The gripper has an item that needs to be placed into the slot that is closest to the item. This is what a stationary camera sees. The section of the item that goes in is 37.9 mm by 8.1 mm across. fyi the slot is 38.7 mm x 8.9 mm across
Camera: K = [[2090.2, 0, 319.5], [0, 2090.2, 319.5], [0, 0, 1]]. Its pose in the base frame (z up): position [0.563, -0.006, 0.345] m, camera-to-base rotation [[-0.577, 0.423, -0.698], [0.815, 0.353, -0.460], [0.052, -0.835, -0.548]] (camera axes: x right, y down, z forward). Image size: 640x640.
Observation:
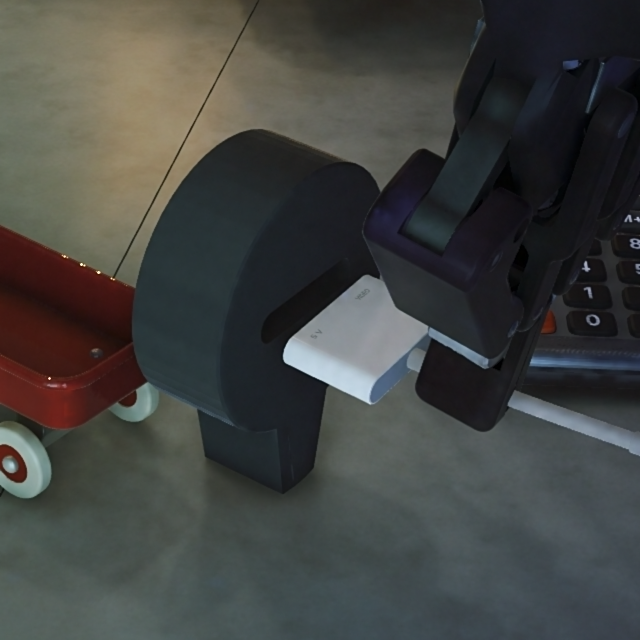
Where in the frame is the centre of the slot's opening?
x=306, y=300

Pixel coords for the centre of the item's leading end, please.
x=327, y=317

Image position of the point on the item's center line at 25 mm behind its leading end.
x=409, y=356

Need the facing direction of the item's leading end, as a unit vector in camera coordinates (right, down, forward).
[-0.81, -0.38, 0.45]

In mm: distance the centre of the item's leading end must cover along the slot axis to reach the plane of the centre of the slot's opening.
7 mm

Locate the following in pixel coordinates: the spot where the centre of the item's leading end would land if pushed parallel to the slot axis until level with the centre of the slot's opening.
x=305, y=308

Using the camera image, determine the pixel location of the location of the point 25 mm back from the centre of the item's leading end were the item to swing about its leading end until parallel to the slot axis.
x=409, y=353

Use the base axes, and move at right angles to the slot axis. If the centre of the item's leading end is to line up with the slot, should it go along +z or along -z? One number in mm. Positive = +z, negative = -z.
2

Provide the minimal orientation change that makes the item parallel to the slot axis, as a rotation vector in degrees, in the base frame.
[2, 0, 0]

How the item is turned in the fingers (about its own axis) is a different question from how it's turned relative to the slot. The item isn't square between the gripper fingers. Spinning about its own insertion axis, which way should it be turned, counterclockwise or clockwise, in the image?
clockwise

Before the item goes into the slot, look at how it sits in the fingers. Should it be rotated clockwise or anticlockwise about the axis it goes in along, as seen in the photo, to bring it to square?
It should be rotated clockwise.

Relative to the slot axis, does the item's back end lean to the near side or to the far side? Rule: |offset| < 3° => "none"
none

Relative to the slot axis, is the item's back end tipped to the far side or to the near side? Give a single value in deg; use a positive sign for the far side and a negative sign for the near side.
1

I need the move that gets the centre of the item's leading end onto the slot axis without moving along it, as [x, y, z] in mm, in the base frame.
[-0.3, 0.0, 2.4]

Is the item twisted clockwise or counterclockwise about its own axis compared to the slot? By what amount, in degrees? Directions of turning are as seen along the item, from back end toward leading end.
counterclockwise, 4°

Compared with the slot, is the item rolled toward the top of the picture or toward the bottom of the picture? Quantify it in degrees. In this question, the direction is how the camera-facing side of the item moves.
down, 4°

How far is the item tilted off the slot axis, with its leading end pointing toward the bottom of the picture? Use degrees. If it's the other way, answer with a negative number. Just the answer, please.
-2

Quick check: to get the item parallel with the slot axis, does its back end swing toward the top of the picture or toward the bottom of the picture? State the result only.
up

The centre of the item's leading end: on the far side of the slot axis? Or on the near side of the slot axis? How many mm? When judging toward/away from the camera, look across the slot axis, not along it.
far side, 1 mm
